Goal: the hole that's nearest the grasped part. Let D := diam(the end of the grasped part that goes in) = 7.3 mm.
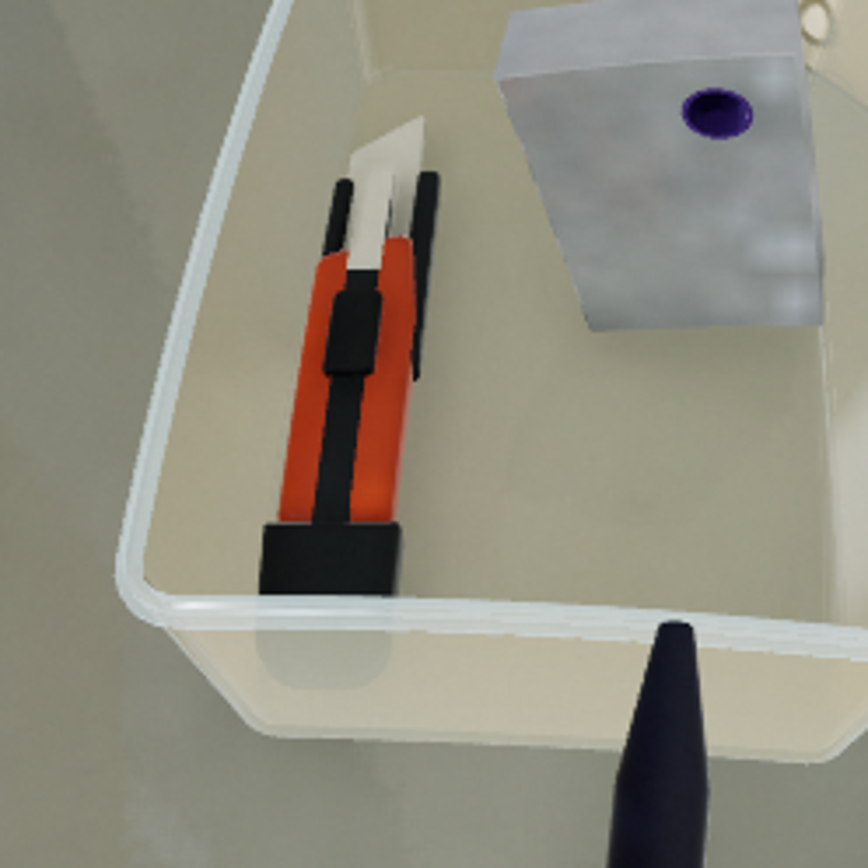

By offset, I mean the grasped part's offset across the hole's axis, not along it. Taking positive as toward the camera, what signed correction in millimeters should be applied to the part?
-4 mm
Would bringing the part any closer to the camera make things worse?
Yes
